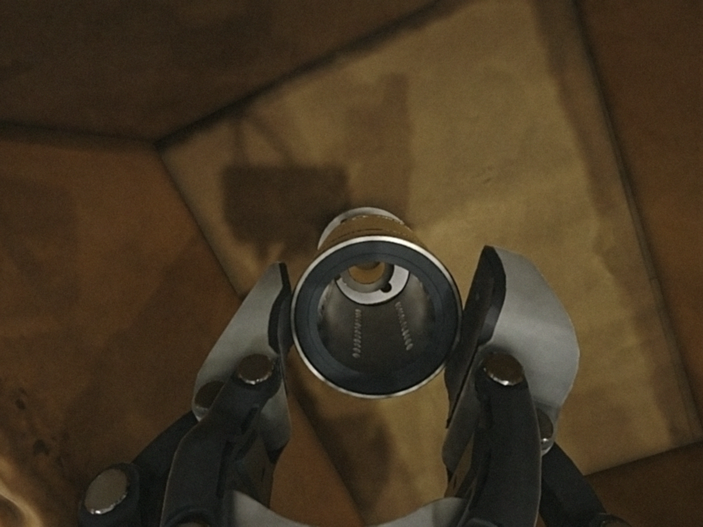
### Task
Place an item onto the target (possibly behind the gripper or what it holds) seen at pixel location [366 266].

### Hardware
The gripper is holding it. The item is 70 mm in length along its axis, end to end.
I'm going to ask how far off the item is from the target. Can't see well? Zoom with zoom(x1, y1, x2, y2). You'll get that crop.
zoom(300, 170, 500, 370)
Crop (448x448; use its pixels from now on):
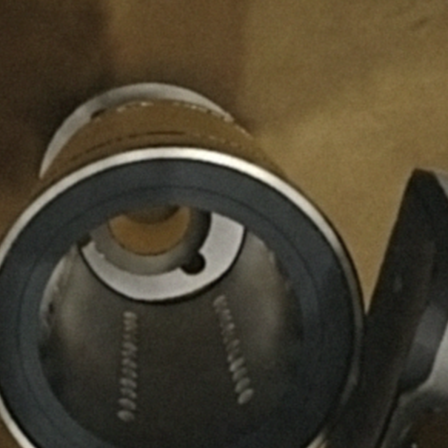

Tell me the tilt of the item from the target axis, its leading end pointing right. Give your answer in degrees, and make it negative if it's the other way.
-1

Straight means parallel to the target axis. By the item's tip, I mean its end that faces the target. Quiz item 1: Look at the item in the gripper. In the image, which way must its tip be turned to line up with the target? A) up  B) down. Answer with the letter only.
A

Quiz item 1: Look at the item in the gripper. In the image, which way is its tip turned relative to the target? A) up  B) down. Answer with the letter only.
B

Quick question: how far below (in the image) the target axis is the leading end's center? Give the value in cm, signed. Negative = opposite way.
-0.20

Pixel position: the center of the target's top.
(148, 215)

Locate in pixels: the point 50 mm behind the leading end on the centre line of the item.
(165, 292)

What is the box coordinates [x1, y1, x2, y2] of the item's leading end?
[38, 98, 282, 336]

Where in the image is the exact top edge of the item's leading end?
(161, 98)

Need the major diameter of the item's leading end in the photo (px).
244 px

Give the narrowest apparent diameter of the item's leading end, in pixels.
237 px

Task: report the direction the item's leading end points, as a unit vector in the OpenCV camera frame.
[0.03, -0.21, 0.98]

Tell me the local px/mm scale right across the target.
4.5

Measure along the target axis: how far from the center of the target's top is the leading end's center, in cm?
1.11 cm

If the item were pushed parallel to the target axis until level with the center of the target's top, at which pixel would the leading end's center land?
(159, 207)

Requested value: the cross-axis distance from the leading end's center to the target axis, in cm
0.31 cm

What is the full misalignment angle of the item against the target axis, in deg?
3 degrees
